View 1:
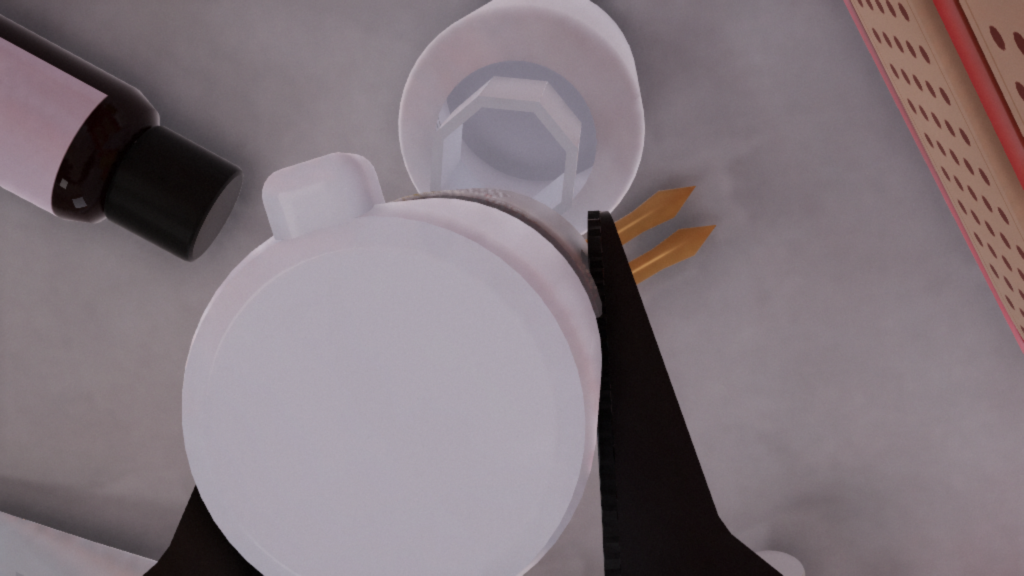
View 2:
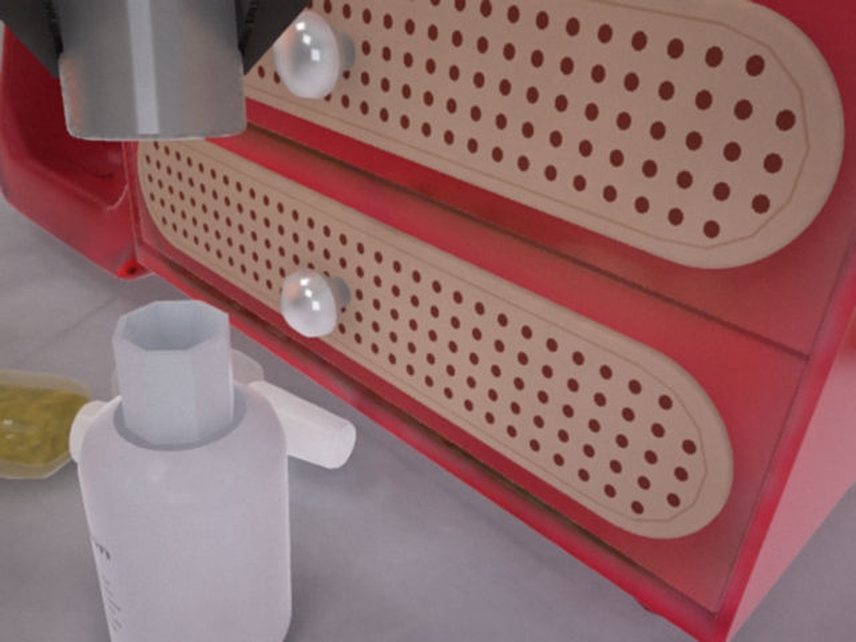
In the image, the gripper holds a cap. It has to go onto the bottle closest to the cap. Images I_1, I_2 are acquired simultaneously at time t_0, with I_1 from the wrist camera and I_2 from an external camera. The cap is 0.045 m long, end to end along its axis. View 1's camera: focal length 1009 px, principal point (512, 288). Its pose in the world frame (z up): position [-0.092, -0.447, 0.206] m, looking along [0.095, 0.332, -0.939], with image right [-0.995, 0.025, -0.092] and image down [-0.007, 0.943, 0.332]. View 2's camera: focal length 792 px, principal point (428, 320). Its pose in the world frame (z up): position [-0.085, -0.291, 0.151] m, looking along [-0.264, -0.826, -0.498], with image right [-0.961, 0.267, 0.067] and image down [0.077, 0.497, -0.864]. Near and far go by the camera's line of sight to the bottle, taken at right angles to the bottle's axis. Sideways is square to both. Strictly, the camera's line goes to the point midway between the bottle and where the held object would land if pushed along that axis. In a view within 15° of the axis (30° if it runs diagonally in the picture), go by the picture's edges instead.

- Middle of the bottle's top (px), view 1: (502, 171)
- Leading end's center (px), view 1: (484, 314)
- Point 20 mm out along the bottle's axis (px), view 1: (485, 210)
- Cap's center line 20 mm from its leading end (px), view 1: (451, 348)
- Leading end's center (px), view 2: (160, 134)
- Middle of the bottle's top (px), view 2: (172, 326)
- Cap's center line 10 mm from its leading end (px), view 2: (153, 63)
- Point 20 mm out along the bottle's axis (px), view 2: (161, 220)
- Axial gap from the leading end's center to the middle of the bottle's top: 36.2 mm
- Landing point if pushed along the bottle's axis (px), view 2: (182, 343)
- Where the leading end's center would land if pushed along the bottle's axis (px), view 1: (516, 217)

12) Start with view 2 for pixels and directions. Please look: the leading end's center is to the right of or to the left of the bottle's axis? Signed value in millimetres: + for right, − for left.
1.3

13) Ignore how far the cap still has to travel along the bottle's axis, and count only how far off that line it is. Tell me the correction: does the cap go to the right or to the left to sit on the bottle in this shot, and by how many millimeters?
To the left, 1.3 millimeters

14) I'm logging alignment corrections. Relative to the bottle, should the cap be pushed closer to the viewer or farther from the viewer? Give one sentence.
It should be pushed farther from the viewer.

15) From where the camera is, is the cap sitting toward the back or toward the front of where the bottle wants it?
front

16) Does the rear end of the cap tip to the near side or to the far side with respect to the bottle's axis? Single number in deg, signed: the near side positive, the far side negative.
-13

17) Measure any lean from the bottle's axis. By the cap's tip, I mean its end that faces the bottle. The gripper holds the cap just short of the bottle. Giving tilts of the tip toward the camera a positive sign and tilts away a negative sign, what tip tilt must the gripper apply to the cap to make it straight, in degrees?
-13°
